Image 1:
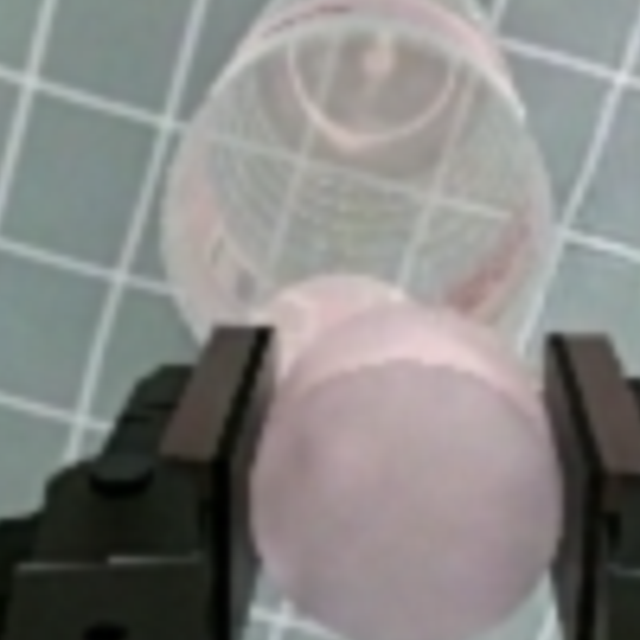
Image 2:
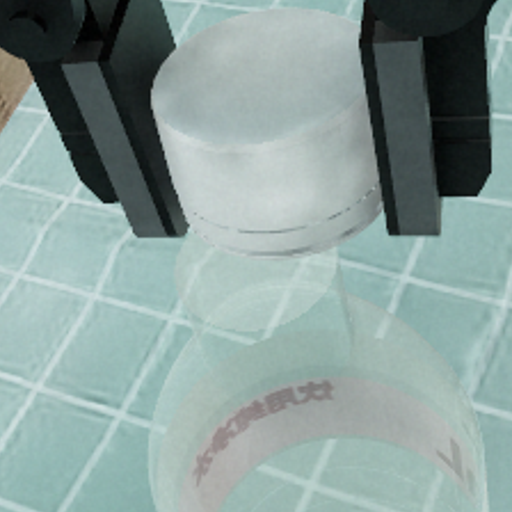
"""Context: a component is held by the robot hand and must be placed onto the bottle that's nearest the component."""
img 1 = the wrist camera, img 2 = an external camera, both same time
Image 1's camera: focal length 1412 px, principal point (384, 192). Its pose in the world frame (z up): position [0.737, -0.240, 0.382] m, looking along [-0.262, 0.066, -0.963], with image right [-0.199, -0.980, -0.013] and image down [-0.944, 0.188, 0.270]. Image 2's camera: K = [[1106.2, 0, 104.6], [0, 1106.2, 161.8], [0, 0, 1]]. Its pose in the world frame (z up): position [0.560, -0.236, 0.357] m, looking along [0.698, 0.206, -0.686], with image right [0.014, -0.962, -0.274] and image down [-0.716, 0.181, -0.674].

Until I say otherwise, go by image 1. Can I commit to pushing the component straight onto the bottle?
Not yet. Tilt the component's rear end 6 deg farther from the camera, pivoting on its leading end. Move the component 8.0 mm left. Then slide it straight on.
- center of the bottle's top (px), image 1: (342, 373)
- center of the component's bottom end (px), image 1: (407, 436)
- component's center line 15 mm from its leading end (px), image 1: (406, 487)
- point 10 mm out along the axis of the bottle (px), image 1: (338, 407)
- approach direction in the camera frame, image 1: [0.01, -0.27, 0.96]
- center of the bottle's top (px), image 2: (254, 262)
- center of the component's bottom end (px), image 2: (286, 184)
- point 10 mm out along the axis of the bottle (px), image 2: (242, 222)
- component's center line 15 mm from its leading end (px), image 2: (268, 104)
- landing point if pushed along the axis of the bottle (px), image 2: (304, 261)
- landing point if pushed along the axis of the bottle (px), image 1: (407, 372)
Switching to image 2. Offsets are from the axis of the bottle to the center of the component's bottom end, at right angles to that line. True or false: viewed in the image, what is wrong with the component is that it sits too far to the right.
True
